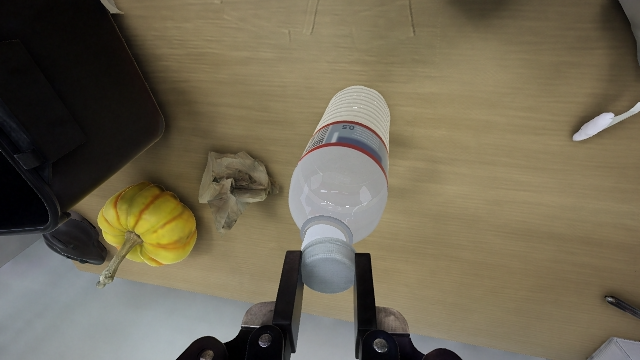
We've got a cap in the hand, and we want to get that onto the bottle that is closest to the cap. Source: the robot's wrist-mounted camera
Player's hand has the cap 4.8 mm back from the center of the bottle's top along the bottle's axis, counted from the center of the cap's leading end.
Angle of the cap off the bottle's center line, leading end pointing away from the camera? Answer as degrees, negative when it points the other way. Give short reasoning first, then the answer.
Leading end at [329, 257]
10 mm back along its center line: [328, 274]
If it were straight, that would be at [325, 274]
The difference has a component of 0.6 px towards the camera
At about 1.38 px/mm, that's 0.6 / 1.38 = 0.4 mm
Its tail end leans asin(0.4 / 10) = 2° that way, so its leading end points away from the camera
Answer: 2
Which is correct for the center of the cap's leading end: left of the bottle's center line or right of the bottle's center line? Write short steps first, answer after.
Leading end at [329, 257], bottle at [322, 252]
Gap along the axis ≈ 4.8 mm
Pushed straight on, it lands at [330, 250]
Its miss has a component of 8.0 px right
Scale that way ≈ 1.97 px/mm
Offset = 8.0 / 1.97 = 4.1 mm
Answer: Right
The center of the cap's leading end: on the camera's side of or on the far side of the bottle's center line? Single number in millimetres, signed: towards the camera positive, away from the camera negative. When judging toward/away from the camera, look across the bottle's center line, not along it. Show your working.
Leading end at [329, 257], bottle at [322, 252]
Gap along the axis ≈ 4.8 mm
Pushed straight on, it lands at [330, 250]
Its miss has a component of 4.1 px towards the camera
Scale that way ≈ 1.34 px/mm
Offset = 4.1 / 1.34 = 3.1 mm
Answer: 3.1
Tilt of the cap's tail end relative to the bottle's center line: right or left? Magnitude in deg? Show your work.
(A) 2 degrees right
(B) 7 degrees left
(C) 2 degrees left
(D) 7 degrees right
Leading end at [329, 257]
10 mm back along its center line: [328, 274]
If it were straight, that would be at [325, 274]
The difference has a component of 2.7 px right
At about 2.16 px/mm, that's 2.7 / 2.16 = 1.2 mm
Its tail end leans asin(1.2 / 10) = 7° that way, so its leading end points left
Answer: D
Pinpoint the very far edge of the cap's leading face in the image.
[324, 276]
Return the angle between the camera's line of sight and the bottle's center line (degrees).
49 degrees
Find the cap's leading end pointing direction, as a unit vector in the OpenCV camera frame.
[0.07, -0.54, 0.84]
